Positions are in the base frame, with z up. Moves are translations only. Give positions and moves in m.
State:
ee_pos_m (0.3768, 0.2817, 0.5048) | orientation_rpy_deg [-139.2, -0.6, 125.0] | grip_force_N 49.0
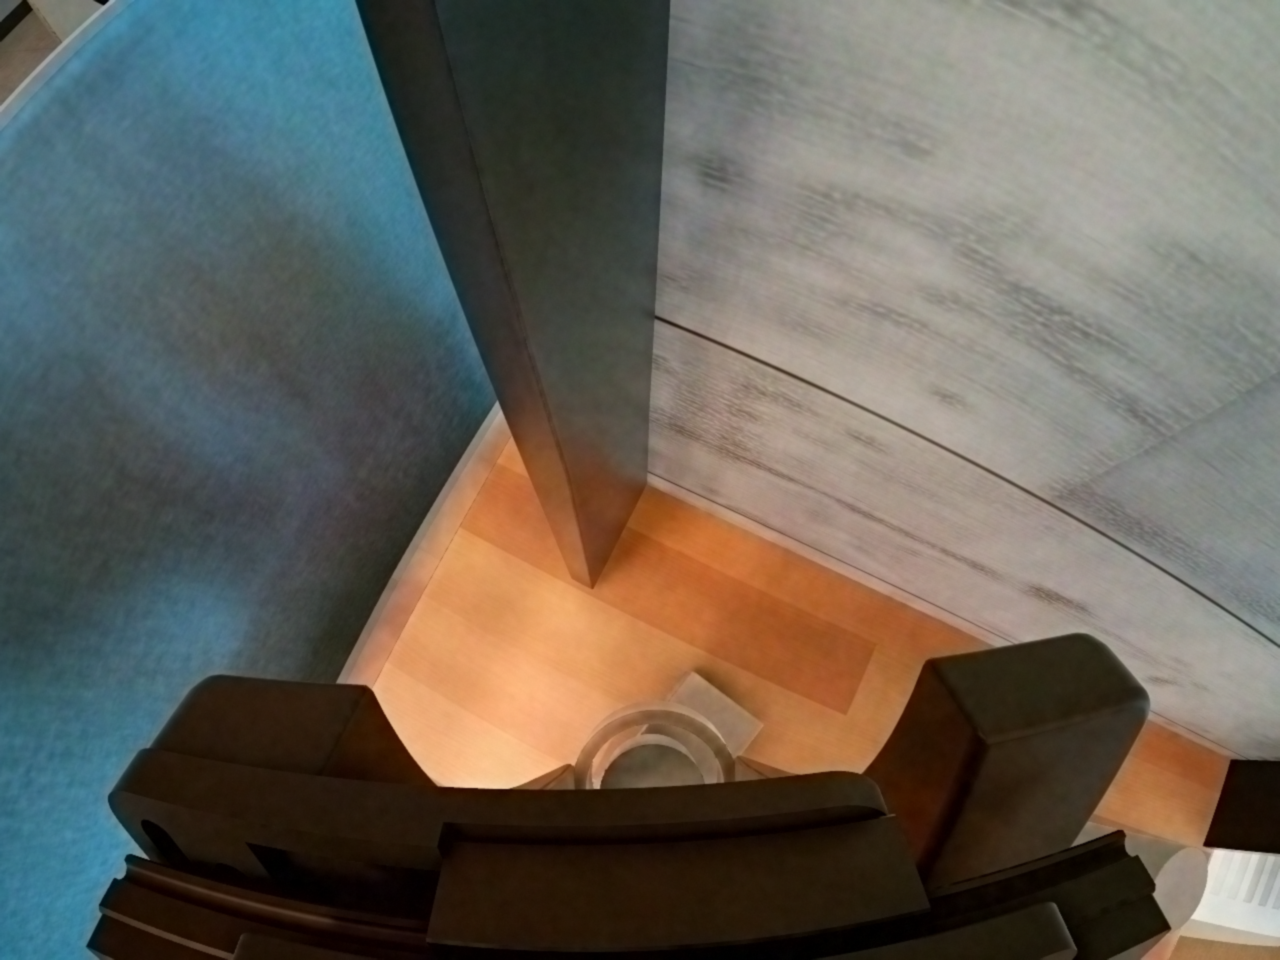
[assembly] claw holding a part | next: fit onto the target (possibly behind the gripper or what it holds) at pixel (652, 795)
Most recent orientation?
[-139.2, -0.6, 125.0]
